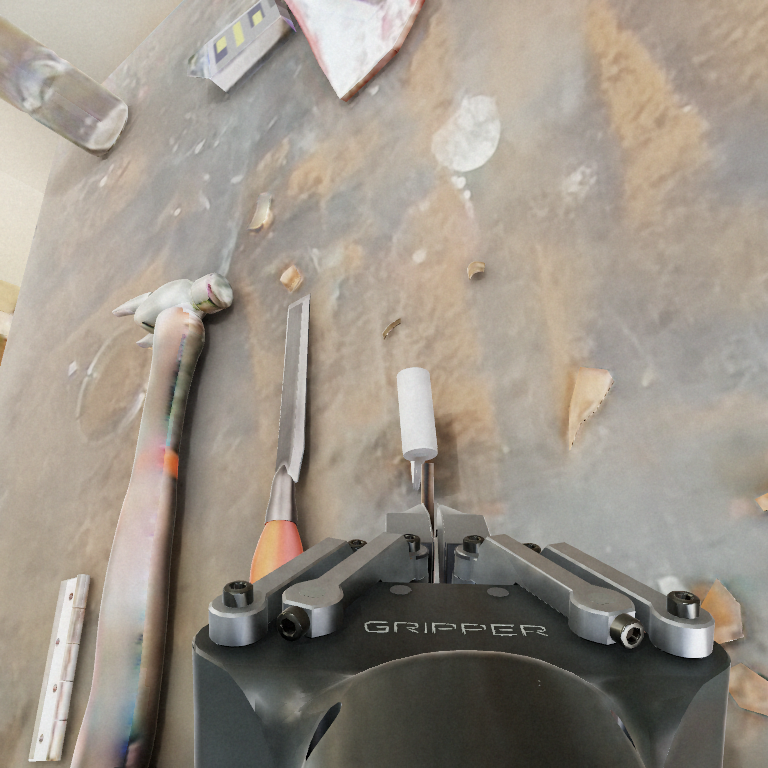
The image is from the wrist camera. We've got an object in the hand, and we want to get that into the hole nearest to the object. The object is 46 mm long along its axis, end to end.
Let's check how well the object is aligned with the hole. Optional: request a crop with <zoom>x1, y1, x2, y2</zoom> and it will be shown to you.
<zoom>350, 430, 460, 540</zoom>
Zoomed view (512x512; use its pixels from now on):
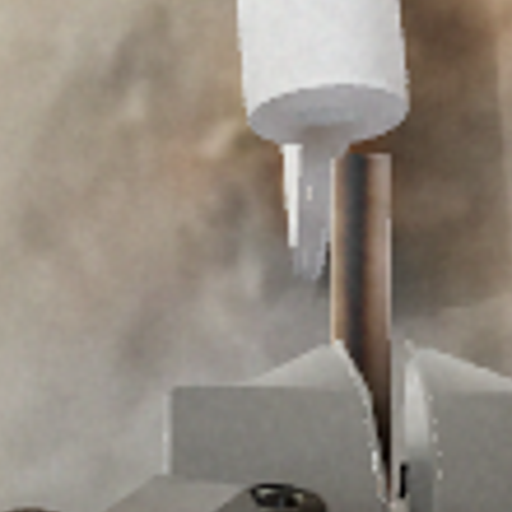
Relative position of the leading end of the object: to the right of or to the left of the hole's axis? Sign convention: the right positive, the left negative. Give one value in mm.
2.2
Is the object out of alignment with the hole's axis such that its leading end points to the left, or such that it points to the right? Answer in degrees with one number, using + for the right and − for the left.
4
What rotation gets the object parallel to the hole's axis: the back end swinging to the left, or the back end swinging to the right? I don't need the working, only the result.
right
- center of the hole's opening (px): (328, 115)
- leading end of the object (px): (360, 157)
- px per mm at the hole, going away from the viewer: 4.9
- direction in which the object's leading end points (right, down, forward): [0.02, -0.88, 0.48]
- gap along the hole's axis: 3.5 mm
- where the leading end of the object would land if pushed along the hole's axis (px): (356, 114)
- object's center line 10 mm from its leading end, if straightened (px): (372, 281)
